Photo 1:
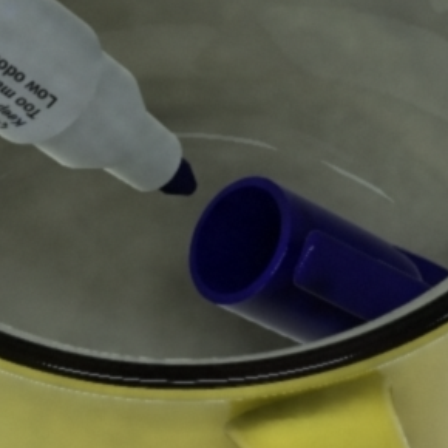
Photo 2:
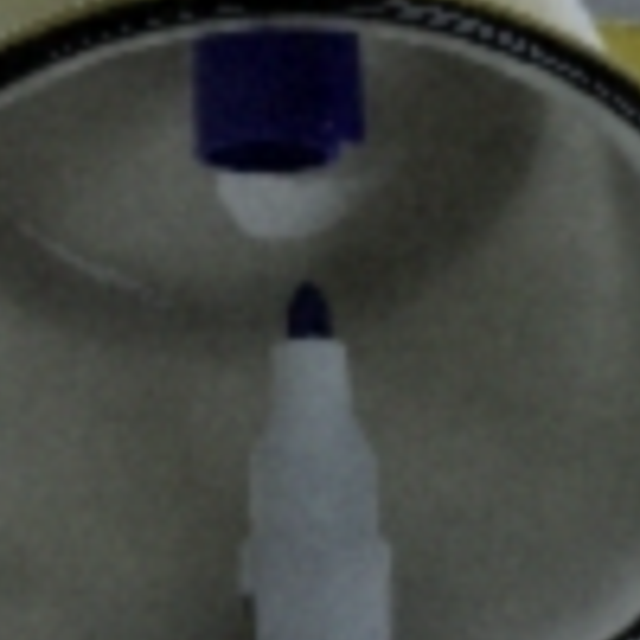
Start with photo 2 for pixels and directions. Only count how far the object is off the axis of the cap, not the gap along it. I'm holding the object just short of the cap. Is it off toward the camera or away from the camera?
It's off toward the camera.
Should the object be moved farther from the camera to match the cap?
Yes
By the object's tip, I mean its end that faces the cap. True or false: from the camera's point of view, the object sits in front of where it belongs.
True
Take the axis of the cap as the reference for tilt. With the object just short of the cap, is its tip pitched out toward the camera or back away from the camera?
Back away from the camera
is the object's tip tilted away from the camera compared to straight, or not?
yes
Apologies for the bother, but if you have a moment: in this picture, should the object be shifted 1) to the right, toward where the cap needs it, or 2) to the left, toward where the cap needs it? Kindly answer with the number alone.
2
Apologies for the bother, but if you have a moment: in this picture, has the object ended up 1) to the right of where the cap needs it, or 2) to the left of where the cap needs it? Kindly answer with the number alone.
1
